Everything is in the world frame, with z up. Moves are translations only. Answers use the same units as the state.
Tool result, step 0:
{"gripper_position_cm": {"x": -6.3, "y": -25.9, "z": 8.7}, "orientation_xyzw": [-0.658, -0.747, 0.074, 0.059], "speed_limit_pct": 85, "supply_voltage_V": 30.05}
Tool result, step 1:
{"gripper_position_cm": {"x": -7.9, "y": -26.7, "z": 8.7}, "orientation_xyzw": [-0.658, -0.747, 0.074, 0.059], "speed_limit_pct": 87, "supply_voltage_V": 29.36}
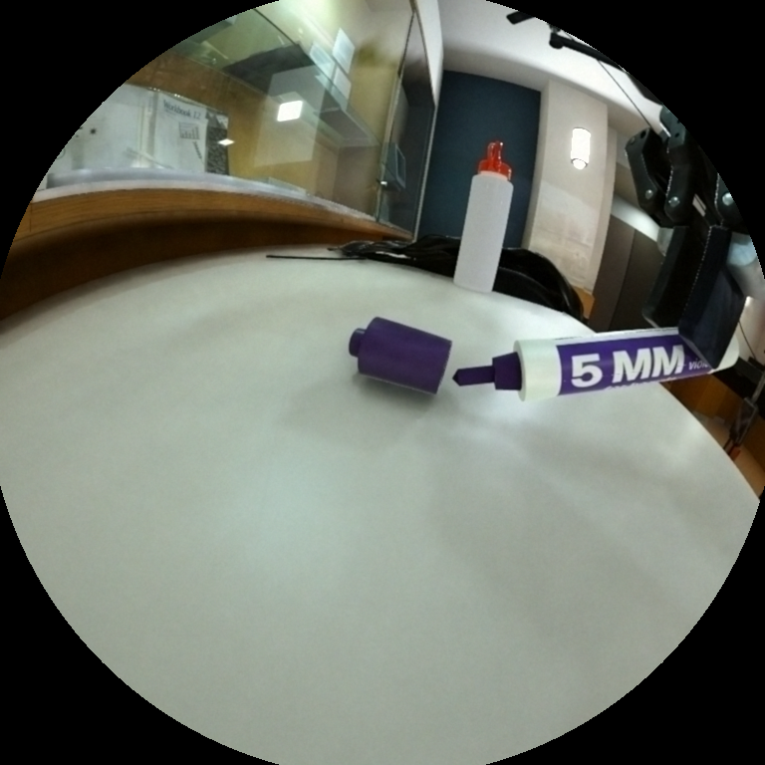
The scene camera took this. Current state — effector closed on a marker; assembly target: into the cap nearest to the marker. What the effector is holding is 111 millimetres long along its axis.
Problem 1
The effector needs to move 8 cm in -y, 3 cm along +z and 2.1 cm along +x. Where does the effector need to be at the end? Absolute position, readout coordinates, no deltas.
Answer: {"x": -5.8, "y": -34.7, "z": 11.7}

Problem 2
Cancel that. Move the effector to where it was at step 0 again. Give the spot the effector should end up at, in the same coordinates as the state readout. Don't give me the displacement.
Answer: {"x": -6.3, "y": -25.9, "z": 8.7}
